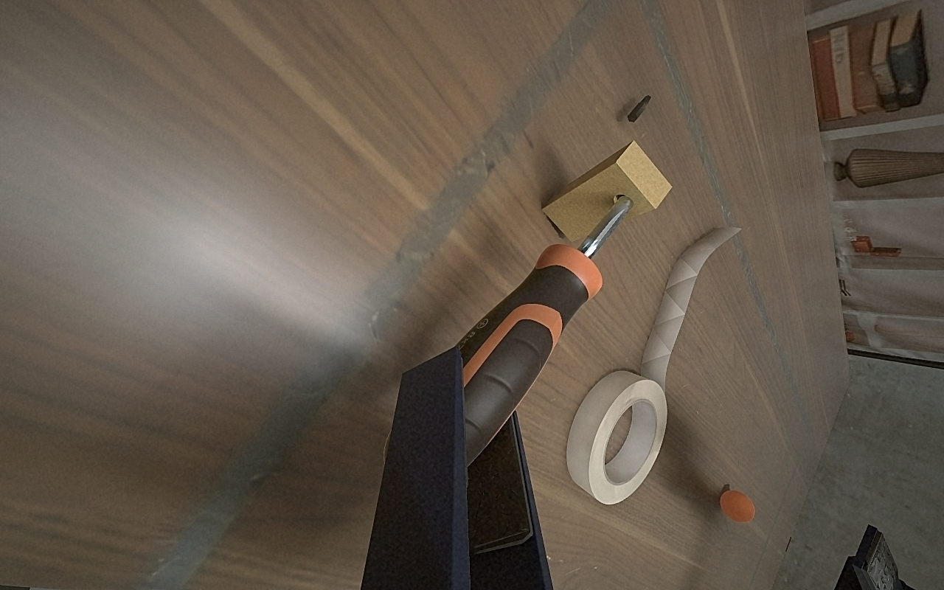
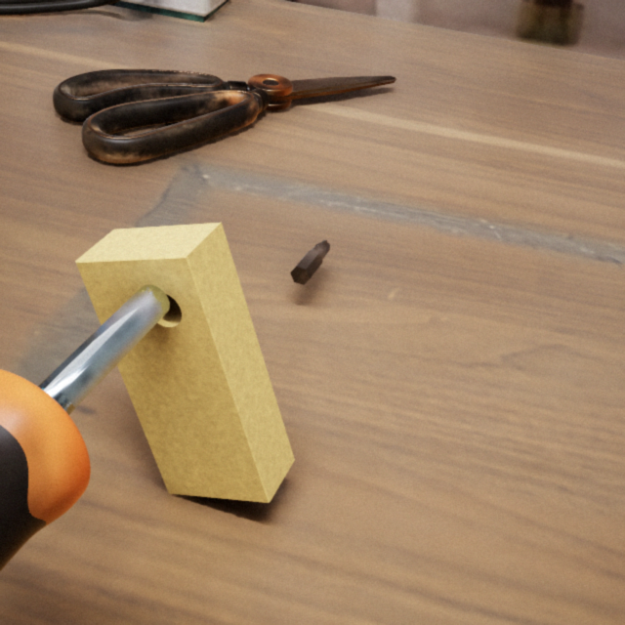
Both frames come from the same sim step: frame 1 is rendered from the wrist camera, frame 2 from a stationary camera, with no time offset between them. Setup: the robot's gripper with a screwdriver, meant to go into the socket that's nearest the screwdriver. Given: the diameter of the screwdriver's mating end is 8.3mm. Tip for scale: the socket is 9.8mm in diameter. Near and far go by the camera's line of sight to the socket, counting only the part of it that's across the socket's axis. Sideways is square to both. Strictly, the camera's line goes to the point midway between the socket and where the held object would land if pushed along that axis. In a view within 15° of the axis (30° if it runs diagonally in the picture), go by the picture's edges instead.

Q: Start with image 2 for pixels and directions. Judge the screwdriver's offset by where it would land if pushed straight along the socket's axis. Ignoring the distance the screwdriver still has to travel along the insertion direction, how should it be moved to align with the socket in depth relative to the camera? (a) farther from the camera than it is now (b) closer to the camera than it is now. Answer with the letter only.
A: a

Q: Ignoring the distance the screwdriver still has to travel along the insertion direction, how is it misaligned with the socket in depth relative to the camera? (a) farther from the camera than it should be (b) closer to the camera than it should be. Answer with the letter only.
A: b

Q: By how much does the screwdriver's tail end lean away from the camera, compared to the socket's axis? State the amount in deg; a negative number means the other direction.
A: 1
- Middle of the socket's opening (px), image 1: (622, 201)
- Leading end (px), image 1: (626, 202)
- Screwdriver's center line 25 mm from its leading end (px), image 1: (600, 233)
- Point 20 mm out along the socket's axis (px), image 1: (602, 226)
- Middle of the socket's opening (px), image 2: (163, 309)
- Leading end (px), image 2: (154, 299)
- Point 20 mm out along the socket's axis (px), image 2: (118, 356)
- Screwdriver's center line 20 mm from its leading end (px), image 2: (107, 347)
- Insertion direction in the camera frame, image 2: [0.37, -0.52, 0.77]
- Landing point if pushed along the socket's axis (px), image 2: (158, 295)
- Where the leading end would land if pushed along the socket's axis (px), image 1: (628, 199)

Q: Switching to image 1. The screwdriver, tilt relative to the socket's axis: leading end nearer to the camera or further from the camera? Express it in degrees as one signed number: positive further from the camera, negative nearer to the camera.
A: 0

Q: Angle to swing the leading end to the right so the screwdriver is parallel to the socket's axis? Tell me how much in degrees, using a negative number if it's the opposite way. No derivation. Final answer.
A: -1
